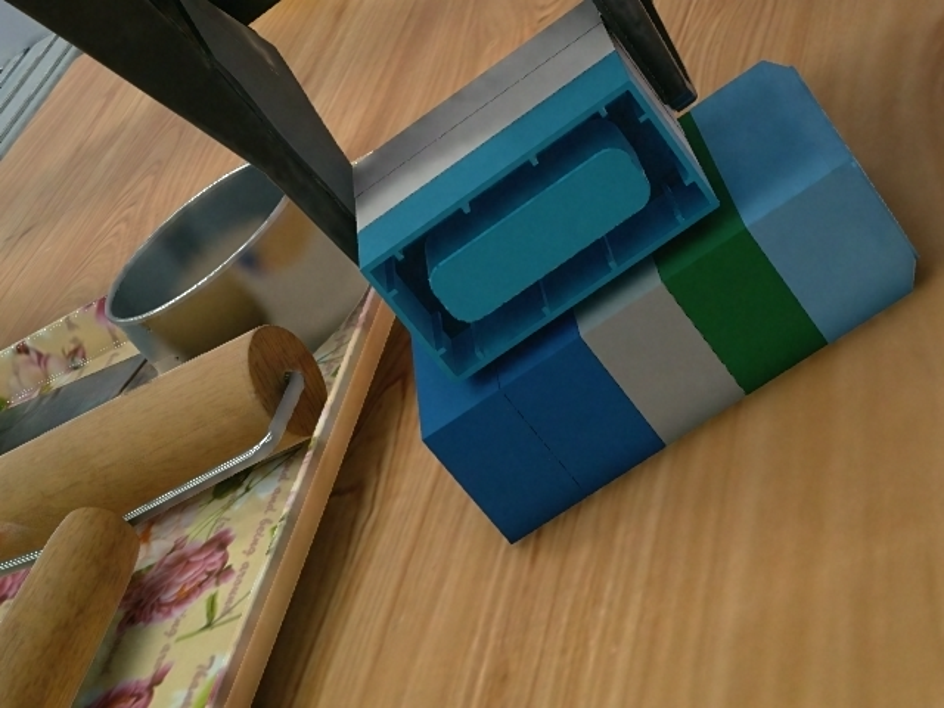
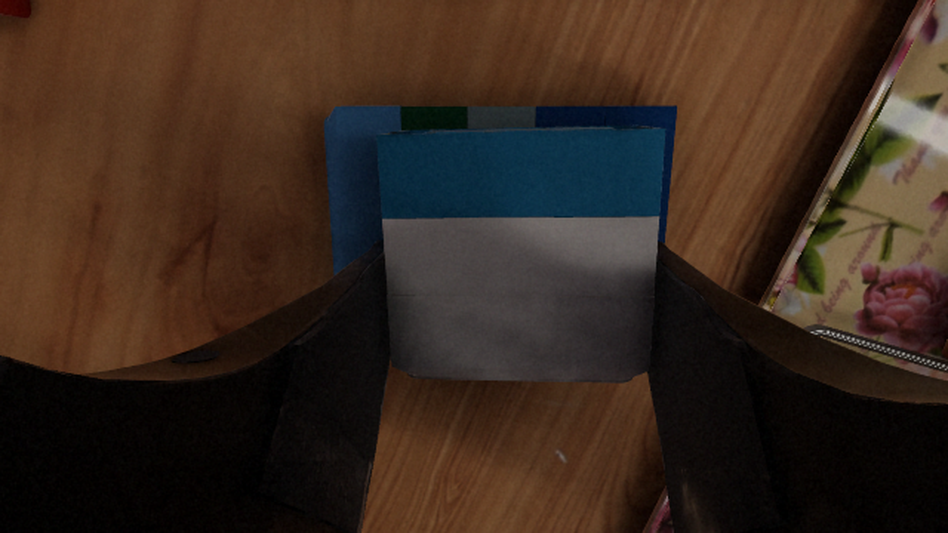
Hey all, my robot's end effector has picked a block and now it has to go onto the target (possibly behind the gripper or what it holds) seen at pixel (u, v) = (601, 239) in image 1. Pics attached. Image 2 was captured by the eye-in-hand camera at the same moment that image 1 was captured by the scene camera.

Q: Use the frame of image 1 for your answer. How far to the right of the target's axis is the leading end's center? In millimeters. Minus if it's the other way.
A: -5.7

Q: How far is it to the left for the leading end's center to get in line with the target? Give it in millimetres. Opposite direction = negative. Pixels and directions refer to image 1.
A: -5.7

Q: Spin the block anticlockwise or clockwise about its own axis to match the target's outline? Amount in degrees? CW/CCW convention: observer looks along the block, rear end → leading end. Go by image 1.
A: clockwise, 1 degree

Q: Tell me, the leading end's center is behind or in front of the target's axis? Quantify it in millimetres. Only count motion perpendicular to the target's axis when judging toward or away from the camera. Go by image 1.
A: behind, 4.4 mm

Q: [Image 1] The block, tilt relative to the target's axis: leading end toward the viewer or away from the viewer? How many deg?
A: toward, 1 degree

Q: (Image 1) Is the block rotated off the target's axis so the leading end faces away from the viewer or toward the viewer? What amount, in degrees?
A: toward, 1 degree

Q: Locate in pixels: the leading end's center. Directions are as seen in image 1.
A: (567, 239)

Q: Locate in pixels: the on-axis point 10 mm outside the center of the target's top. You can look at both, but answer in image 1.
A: (575, 204)

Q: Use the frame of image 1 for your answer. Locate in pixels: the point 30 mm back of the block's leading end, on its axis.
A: (485, 131)

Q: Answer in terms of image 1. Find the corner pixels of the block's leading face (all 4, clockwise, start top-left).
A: (436, 269), (670, 106), (722, 204), (454, 386)

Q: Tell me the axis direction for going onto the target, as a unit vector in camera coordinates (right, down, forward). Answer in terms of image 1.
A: [0.58, 0.70, 0.42]

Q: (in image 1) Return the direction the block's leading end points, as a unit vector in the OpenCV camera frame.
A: [0.58, 0.71, 0.40]

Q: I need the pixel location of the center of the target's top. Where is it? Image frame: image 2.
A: (497, 219)

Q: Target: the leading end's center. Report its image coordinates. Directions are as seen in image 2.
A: (518, 232)

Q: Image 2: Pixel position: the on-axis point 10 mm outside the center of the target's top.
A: (495, 225)

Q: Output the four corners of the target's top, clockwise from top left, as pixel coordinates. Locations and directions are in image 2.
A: (329, 105), (678, 104), (658, 327), (342, 317)

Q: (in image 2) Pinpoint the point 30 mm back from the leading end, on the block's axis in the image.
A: (517, 260)

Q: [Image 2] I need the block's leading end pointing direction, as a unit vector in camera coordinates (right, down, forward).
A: [0.09, -0.28, 0.96]

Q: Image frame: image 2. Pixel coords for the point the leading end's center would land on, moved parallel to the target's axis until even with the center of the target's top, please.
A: (518, 231)

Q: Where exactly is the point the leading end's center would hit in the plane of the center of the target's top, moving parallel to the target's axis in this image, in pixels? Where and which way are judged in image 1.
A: (575, 249)

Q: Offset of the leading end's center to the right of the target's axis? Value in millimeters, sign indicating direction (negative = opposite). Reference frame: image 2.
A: 6.3

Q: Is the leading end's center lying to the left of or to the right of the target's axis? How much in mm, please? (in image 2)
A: right, 6.3 mm
